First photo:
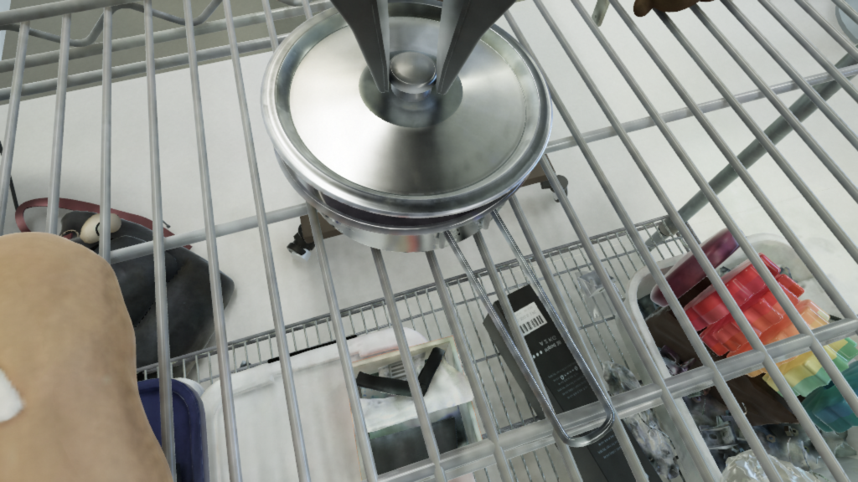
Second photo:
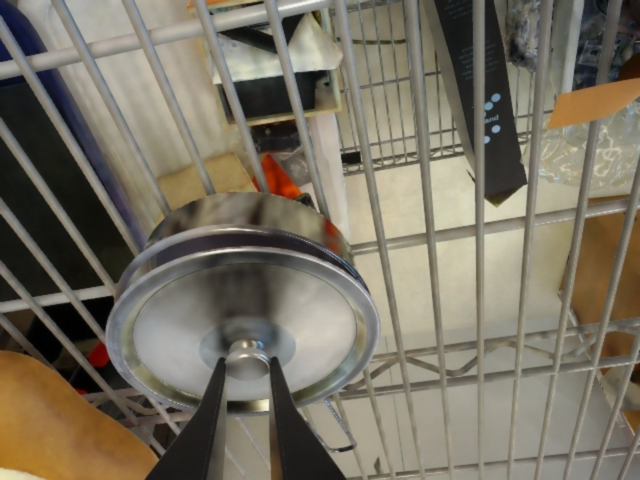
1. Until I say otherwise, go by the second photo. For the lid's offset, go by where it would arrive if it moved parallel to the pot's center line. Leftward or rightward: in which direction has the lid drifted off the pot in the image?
Rightward

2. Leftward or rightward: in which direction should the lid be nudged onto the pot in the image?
Leftward

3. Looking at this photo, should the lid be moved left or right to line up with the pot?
It should be moved left.

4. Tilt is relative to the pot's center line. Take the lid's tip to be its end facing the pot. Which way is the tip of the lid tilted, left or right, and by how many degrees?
Left, 5 degrees
